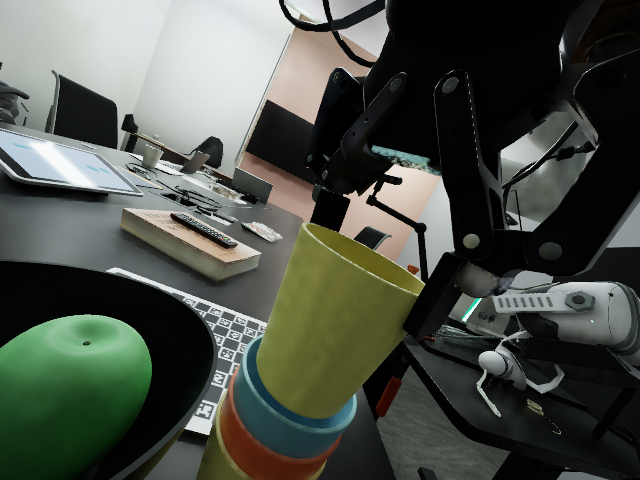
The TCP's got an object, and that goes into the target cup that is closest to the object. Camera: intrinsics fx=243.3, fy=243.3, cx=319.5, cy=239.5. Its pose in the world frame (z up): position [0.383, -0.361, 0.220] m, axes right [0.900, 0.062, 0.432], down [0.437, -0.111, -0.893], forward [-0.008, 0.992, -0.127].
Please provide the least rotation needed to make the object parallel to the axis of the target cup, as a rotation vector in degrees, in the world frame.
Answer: [-3, -2, 0]
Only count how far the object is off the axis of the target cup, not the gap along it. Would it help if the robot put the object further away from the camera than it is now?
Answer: Yes
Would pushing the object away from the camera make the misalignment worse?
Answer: No
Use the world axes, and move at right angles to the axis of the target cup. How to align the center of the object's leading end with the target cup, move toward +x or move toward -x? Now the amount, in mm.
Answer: +x, 1.9 mm
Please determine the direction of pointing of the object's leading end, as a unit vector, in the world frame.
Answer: [-0.03, 0.05, -1.00]
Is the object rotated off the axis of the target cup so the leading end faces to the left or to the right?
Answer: left
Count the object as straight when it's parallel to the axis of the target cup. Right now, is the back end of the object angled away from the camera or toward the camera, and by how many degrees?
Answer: Toward the camera, 2 degrees
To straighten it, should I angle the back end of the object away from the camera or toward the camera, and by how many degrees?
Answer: Away from the camera, 2 degrees
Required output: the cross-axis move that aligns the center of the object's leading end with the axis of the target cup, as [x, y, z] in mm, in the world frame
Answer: [1.9, 10.3, 0.0]
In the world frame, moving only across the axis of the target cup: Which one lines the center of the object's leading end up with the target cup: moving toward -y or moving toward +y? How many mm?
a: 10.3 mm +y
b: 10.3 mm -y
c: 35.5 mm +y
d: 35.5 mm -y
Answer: a
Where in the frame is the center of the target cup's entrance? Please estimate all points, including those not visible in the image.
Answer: (301, 372)
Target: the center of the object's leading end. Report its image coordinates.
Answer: (301, 372)
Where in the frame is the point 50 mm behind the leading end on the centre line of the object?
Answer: (340, 302)
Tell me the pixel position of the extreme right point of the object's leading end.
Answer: (343, 401)
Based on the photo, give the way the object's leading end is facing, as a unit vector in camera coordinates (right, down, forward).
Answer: [-0.45, 0.87, 0.17]
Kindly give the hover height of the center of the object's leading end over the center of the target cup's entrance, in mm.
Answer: 6.6 mm
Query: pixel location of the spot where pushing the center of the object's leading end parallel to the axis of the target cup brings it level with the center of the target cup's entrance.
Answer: (296, 381)
